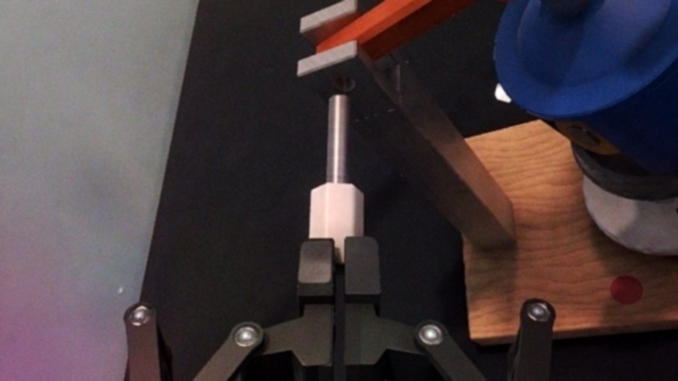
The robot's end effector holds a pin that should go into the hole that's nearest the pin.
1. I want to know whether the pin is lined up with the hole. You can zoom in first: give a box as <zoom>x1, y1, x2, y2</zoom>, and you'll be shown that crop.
<zoom>270, 30, 430, 190</zoom>
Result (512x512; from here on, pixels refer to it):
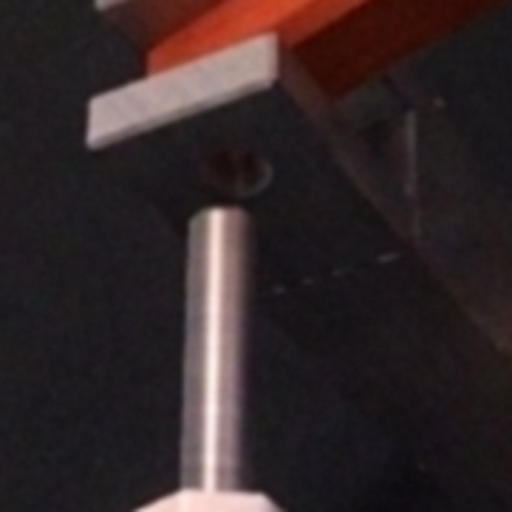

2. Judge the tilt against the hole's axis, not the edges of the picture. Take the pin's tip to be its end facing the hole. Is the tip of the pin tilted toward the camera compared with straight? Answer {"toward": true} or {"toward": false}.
{"toward": true}

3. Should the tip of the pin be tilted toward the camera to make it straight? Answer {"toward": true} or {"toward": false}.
{"toward": false}

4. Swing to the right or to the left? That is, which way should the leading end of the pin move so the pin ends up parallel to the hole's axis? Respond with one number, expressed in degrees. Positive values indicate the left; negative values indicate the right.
0

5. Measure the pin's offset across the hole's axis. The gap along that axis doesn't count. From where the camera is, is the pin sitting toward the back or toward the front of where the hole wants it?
front

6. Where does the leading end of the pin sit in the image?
(223, 217)

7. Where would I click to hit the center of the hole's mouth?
(232, 173)

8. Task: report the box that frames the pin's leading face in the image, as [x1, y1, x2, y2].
[189, 200, 257, 232]

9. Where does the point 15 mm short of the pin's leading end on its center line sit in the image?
(219, 372)

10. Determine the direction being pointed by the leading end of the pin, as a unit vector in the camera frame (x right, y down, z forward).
[0.02, -0.94, 0.33]

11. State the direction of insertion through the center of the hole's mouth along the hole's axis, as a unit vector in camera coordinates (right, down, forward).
[0.03, -0.90, 0.43]

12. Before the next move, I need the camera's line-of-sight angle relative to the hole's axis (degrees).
54

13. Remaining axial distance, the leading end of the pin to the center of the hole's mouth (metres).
0.0086 m

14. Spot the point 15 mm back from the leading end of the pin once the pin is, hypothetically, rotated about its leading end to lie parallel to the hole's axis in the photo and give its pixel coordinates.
(219, 363)

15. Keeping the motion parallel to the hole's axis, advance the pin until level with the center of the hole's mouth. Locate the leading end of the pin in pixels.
(225, 138)
